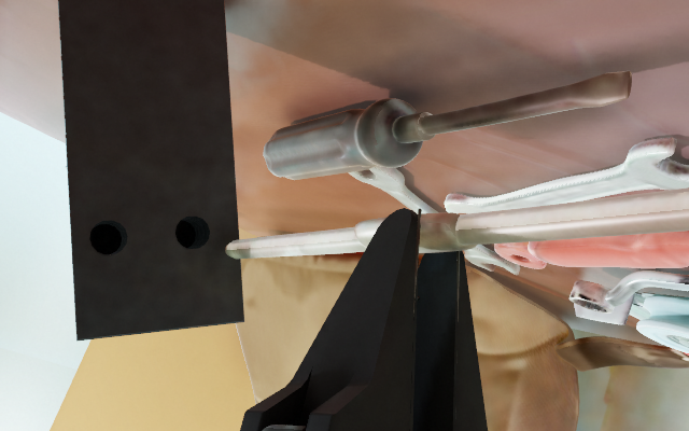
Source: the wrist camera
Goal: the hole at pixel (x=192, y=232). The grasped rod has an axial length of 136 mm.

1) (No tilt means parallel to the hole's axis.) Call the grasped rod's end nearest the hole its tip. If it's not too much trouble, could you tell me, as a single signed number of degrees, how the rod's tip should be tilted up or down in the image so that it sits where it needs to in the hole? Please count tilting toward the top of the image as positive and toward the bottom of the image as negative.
+2°

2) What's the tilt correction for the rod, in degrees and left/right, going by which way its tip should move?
13° right

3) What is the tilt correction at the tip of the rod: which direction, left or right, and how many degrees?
Right, 13°

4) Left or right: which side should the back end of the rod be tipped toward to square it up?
Left

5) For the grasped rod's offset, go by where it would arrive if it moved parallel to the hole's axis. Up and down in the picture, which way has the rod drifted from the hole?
Down

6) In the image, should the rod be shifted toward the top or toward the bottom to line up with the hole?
Toward the top

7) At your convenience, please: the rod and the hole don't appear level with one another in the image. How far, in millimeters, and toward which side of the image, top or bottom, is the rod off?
Toward the bottom, 4 mm

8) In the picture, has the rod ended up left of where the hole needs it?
No

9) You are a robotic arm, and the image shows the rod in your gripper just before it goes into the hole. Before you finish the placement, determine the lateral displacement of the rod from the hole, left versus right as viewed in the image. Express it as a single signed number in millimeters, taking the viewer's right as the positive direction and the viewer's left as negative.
+9 mm
